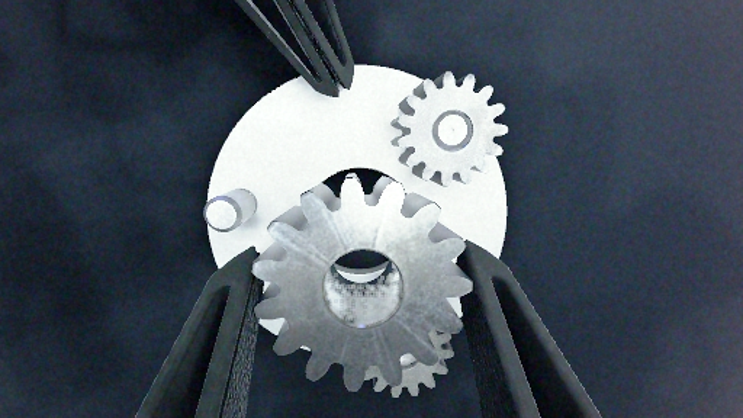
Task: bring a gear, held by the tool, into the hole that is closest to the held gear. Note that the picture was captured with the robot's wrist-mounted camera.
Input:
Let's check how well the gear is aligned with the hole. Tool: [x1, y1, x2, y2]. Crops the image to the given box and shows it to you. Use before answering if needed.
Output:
[220, 60, 520, 360]
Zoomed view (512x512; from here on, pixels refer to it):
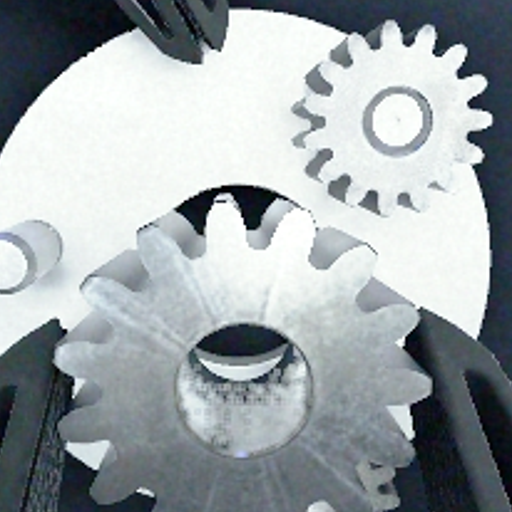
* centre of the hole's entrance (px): (238, 278)
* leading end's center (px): (240, 332)
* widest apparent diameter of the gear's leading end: 277 px
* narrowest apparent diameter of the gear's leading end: 267 px
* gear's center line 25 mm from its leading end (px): (243, 386)
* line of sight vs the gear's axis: 14°
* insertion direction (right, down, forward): [-0.05, -0.18, 0.98]
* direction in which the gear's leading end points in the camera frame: [-0.04, -0.12, 0.99]

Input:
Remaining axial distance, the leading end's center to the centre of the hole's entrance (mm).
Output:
Hard to tell from nearly end-on: about 59 to 77 mm. A side view would settle it.
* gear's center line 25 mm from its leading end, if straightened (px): (244, 400)
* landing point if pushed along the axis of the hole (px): (234, 250)

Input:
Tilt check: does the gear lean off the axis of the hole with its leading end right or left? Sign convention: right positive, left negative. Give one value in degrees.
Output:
0

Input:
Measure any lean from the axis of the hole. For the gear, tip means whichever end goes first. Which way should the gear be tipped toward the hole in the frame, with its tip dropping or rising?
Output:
rising

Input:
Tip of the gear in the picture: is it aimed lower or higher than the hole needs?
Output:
lower

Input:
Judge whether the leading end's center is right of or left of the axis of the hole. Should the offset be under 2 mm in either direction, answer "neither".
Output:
neither

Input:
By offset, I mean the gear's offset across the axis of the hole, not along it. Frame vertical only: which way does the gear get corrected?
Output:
Toward the bottom

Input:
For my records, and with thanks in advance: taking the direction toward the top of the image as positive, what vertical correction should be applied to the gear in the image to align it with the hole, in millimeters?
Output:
-7 mm
